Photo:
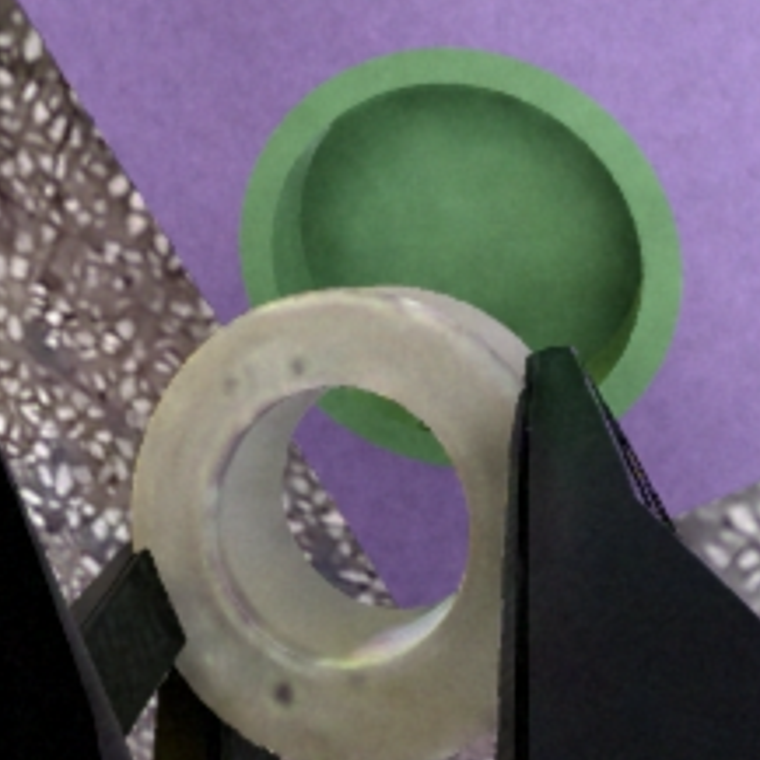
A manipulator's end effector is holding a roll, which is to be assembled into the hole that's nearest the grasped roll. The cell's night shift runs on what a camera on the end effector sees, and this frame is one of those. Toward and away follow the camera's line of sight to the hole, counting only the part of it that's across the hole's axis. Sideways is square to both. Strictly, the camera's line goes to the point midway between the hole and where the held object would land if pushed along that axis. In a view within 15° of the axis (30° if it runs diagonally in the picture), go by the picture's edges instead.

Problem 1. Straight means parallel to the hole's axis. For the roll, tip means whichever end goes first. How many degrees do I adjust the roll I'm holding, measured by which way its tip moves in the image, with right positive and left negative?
-10°
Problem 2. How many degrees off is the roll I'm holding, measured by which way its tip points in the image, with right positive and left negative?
10°
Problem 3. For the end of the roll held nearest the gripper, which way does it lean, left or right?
left
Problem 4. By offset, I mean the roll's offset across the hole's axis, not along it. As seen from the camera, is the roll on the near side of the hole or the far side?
far
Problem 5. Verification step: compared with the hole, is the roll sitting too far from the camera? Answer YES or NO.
YES
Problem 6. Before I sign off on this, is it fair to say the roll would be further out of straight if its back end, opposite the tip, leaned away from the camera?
No
